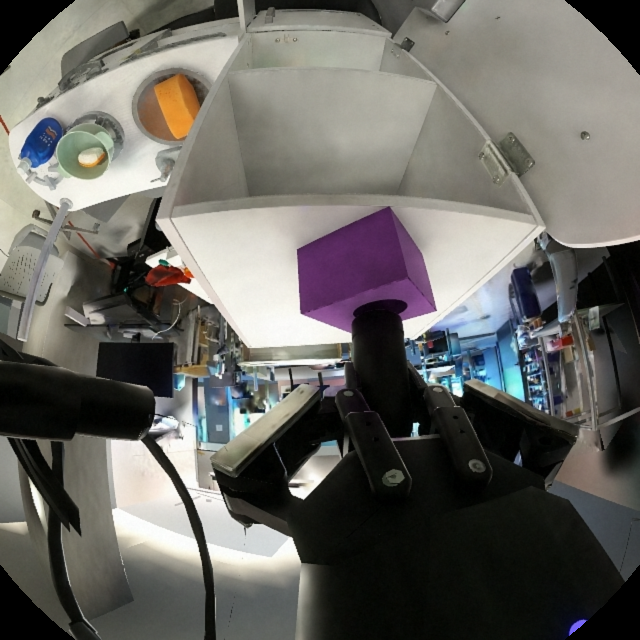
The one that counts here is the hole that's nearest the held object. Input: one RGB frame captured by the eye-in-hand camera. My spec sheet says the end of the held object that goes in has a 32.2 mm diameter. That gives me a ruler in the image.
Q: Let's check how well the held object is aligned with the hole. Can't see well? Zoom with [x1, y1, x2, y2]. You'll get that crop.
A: [300, 230, 510, 440]
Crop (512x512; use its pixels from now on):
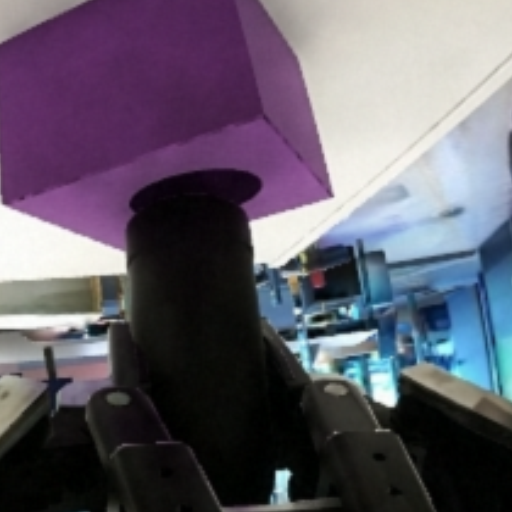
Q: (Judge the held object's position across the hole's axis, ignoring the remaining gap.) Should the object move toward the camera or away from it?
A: toward
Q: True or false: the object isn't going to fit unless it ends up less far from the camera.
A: True
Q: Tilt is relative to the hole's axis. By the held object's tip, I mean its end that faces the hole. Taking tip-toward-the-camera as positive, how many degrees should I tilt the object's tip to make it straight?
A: 13 degrees
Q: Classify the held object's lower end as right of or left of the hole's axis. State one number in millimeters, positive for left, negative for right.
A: 3
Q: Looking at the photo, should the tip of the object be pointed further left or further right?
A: It should be pointed further left.
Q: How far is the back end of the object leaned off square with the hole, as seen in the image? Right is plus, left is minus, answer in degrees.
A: -2°
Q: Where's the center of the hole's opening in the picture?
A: [196, 196]
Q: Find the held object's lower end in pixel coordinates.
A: [186, 223]
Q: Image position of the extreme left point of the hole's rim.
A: [129, 207]
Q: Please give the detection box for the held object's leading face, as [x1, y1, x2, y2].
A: [125, 189, 247, 253]
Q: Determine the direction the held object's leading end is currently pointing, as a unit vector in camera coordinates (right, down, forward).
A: [0.02, -0.85, 0.52]
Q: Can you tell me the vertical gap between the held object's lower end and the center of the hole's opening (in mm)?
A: 3 mm
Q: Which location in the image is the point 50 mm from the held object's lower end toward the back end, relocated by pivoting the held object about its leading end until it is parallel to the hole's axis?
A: [213, 420]
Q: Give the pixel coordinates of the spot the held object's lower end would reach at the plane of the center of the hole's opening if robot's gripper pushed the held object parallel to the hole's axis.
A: [184, 211]
